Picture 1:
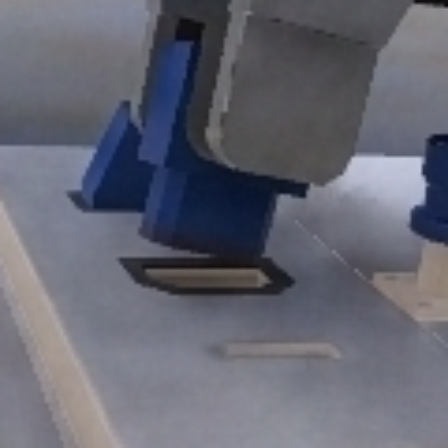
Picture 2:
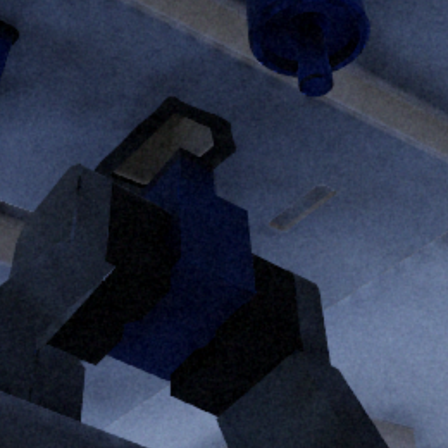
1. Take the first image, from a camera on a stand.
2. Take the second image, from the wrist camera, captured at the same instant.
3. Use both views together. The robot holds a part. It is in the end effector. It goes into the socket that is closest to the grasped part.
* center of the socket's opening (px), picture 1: (211, 275)
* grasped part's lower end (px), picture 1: (201, 251)
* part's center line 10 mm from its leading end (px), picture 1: (219, 181)
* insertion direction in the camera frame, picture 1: [-0.09, 0.93, 0.35]
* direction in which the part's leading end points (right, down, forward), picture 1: [-0.23, 0.96, 0.17]
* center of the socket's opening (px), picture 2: (168, 156)
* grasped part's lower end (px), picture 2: (171, 192)
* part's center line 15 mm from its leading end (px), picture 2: (172, 260)
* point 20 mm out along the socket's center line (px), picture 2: (169, 266)
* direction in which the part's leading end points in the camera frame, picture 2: [-0.07, -0.61, 0.79]
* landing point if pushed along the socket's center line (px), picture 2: (171, 170)
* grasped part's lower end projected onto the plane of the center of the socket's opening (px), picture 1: (198, 281)

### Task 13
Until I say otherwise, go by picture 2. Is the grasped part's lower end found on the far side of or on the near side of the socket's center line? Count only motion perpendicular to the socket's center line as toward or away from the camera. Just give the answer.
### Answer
far side

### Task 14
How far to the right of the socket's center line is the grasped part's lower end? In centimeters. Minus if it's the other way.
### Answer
+0.04

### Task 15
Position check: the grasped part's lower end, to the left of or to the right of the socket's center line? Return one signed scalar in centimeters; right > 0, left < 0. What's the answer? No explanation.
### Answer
+0.04

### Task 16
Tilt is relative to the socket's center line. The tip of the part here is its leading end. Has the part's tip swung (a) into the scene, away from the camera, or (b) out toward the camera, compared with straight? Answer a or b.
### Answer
a

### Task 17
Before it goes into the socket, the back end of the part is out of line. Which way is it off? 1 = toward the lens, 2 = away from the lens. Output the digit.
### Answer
1

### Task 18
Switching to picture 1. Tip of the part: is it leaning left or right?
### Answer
Left.

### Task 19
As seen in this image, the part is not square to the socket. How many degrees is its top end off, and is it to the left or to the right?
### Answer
8 degrees, to the right

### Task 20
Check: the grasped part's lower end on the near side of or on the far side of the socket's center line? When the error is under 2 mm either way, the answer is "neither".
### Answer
near side

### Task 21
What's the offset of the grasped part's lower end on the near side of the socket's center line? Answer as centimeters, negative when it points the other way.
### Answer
+0.31
